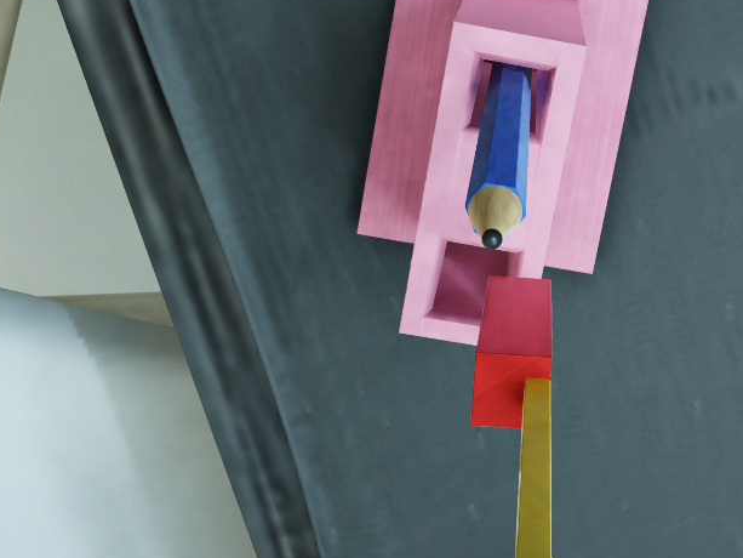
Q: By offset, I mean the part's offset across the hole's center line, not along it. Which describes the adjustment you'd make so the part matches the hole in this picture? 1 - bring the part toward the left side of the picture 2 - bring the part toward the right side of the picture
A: 1
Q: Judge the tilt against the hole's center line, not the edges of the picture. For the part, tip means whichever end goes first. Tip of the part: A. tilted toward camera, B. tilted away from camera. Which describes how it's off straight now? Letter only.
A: B
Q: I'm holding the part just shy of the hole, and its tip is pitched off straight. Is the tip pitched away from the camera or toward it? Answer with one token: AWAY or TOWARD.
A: AWAY
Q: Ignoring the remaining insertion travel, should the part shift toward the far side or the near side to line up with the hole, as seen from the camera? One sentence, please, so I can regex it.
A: It should shift toward the far side.
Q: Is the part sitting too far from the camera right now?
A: No
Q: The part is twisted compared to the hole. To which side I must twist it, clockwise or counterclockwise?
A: Clockwise
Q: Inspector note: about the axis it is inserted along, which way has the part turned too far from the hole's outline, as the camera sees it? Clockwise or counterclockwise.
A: counterclockwise
